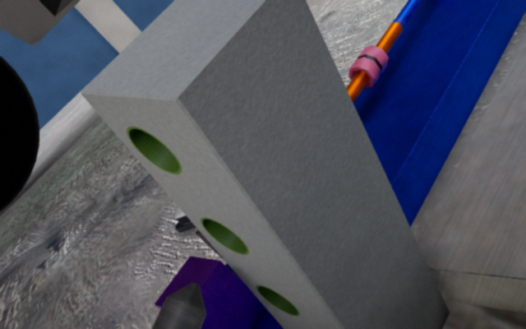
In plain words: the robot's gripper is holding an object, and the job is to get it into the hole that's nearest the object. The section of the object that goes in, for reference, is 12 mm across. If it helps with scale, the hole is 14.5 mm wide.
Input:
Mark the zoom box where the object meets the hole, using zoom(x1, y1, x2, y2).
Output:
zoom(140, 189, 280, 329)
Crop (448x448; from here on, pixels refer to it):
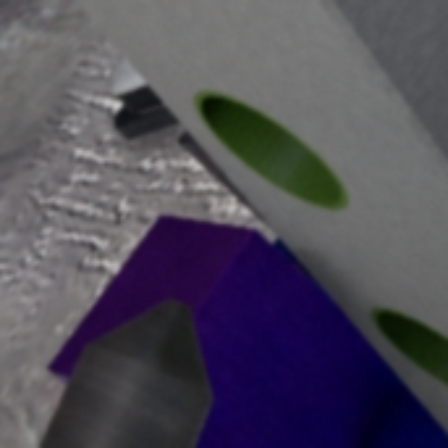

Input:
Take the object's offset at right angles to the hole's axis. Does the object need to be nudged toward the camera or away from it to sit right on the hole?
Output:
Toward it

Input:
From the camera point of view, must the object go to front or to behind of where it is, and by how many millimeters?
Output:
To front, 9.5 mm

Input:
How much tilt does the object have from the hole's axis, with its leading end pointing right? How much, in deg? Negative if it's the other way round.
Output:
-12.6

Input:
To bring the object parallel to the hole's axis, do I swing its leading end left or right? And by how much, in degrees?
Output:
Right, 12.6 degrees

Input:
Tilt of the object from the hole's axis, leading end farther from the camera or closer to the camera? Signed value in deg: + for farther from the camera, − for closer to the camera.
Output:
-1.9

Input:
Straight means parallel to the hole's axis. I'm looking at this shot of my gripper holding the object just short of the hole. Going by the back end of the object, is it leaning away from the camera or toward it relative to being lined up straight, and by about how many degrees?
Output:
Away from the camera, 1.9°
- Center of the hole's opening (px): (270, 151)
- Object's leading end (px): (179, 303)
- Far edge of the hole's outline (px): (257, 170)
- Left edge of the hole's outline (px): (201, 100)
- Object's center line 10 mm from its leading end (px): (131, 414)
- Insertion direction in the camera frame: [0.54, -0.73, 0.42]
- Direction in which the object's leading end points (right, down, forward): [0.36, -0.85, 0.39]
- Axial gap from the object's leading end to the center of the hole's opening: 1.30 cm
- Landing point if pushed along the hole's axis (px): (264, 184)
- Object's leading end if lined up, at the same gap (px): (179, 276)
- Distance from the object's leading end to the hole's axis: 0.96 cm
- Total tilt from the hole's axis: 12.8 degrees
